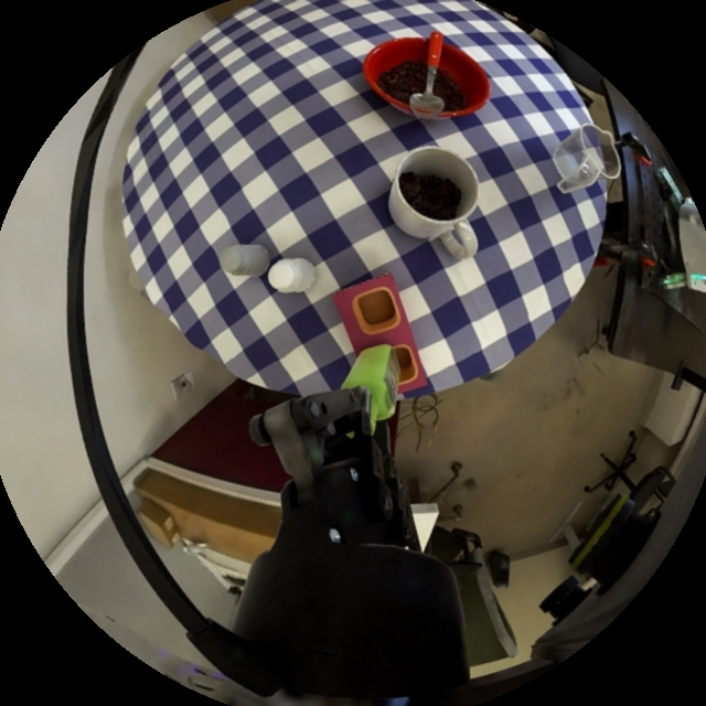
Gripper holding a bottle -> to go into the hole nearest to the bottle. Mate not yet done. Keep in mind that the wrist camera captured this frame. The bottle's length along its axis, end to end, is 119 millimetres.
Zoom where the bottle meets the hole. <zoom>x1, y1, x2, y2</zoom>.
<zoom>320, 290, 440, 410</zoom>
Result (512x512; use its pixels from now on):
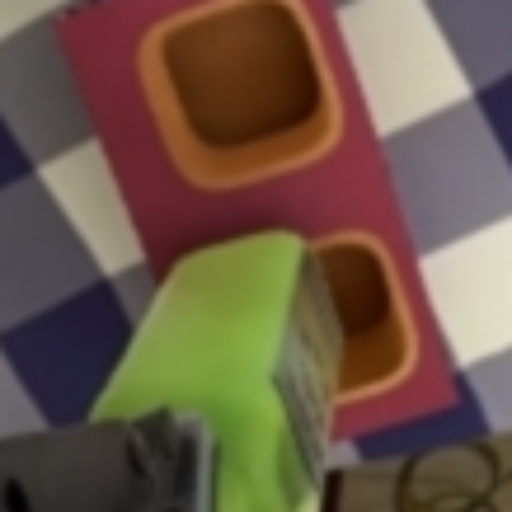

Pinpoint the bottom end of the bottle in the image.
(257,309)

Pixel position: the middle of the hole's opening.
(325,325)

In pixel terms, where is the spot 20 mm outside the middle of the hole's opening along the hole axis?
(330,353)

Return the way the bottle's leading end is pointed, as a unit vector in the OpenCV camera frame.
[0.23, -0.37, 0.90]

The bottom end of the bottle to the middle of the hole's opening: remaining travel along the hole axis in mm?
Can't tell exactly at this size: probably 0 to 28 mm. A closer look would help.

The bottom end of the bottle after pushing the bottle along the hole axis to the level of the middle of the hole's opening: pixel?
(257,295)

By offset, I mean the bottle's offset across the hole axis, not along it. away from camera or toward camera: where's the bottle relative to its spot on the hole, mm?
toward camera, 10.5 mm

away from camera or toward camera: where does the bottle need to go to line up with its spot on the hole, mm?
away from camera, 10.5 mm

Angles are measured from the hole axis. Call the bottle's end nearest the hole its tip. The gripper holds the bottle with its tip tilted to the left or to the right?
The tip is tilted to the right.

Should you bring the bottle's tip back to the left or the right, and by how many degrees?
The left, 8°

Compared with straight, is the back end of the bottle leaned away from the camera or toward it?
Away from the camera

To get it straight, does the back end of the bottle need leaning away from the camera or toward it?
Toward the camera
